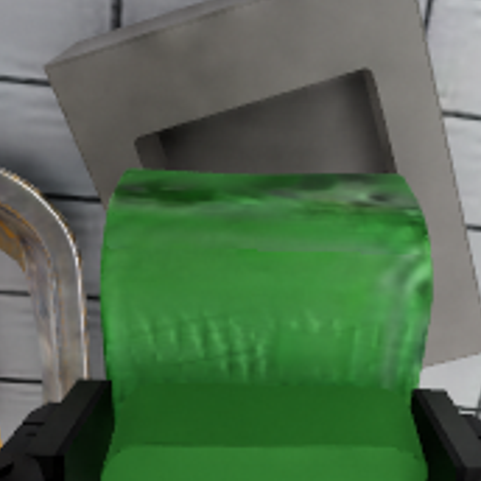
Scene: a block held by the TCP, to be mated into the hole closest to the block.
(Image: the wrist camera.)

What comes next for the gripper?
Twist the block 18.3° counterclockwise, as seen from its back end. Shift the block 6.9 mm right and 6.4 mm to the near side. Then slide it straight in.
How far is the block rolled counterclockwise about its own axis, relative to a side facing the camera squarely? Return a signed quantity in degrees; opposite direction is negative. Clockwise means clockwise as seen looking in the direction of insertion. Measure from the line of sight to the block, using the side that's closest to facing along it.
0.1
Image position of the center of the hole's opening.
[284, 213]
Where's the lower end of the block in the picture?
[261, 293]
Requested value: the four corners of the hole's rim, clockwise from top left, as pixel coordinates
[130, 139], [371, 65], [424, 280], [209, 338]
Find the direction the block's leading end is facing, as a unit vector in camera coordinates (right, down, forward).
[0.00, -0.40, 0.92]
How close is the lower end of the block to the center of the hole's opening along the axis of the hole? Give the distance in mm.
34.9 mm
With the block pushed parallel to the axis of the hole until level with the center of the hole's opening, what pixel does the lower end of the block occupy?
[260, 235]
